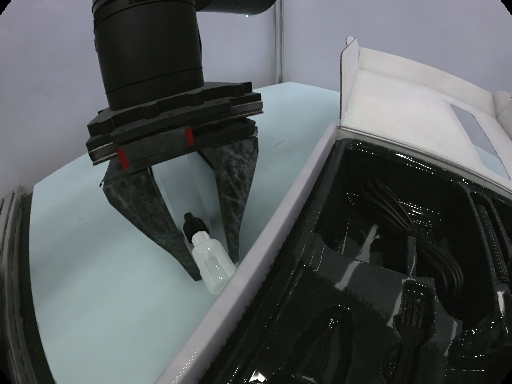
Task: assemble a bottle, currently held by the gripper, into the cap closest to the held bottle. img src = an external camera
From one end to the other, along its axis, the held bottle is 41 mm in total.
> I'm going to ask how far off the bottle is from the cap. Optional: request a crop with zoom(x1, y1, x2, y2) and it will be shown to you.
zoom(160, 200, 260, 300)
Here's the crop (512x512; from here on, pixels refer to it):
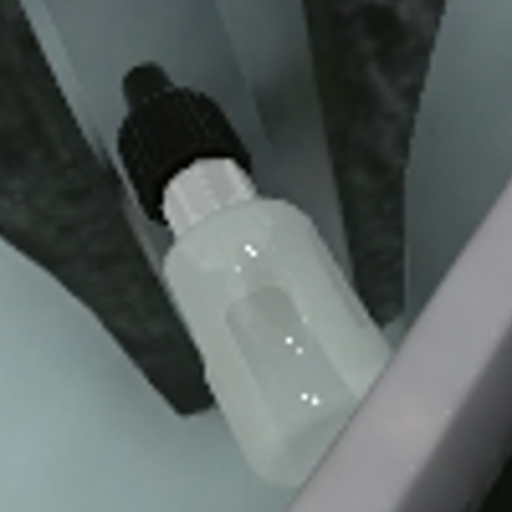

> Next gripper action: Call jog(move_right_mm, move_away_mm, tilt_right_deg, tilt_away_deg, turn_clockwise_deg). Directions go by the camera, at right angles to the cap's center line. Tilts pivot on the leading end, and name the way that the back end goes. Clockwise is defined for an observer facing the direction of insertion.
jog(-0.4, -0.4, 1, -1, 0)
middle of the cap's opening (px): (199, 188)
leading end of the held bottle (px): (204, 192)
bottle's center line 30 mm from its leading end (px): (298, 367)
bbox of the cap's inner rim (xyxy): [151, 149, 246, 225]
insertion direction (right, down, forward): [-0.53, -0.53, 0.66]
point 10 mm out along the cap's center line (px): (228, 241)
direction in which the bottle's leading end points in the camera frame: [-0.52, -0.55, 0.66]
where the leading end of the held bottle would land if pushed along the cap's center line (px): (203, 188)
